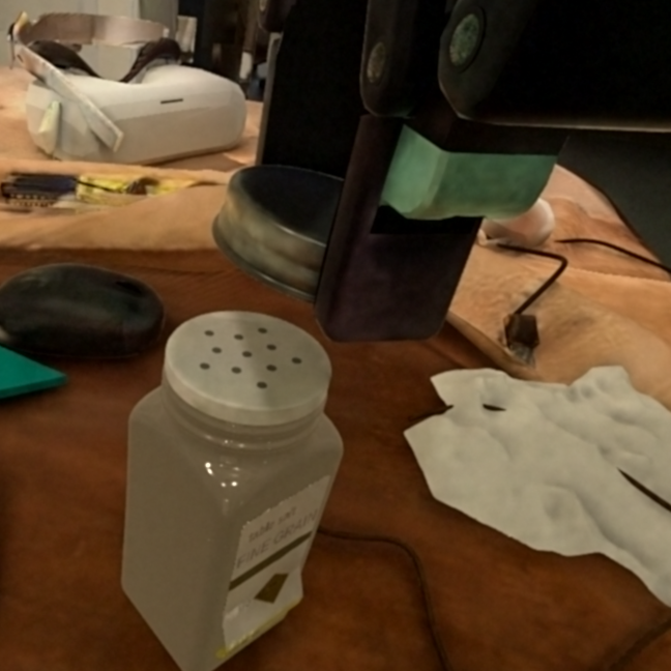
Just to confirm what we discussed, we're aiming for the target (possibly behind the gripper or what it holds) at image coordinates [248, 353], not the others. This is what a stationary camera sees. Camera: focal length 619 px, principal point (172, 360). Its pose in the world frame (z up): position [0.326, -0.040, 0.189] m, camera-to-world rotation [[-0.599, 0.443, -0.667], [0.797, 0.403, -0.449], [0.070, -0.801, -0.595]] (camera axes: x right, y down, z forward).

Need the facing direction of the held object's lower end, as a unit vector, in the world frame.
[0.11, -0.12, -0.99]

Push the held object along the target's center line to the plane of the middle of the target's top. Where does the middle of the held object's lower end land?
(290, 361)

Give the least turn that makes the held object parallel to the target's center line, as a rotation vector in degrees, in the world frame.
[7, 6, 0]

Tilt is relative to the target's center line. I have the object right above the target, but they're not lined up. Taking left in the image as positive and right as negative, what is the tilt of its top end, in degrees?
-9°

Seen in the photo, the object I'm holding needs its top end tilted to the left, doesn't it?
Yes

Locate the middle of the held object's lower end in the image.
(314, 256)

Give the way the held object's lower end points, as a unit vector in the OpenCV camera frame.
[-0.23, 0.79, 0.57]

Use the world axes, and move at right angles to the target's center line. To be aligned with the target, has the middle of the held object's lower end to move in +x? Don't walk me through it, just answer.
Yes

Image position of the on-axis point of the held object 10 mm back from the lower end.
(332, 212)

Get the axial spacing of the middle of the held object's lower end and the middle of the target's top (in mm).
27.0

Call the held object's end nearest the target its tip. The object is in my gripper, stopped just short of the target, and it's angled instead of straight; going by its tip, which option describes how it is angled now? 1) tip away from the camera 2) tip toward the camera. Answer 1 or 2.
2

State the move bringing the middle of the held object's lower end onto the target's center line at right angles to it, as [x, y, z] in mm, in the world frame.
[4.1, -9.0, 0.0]
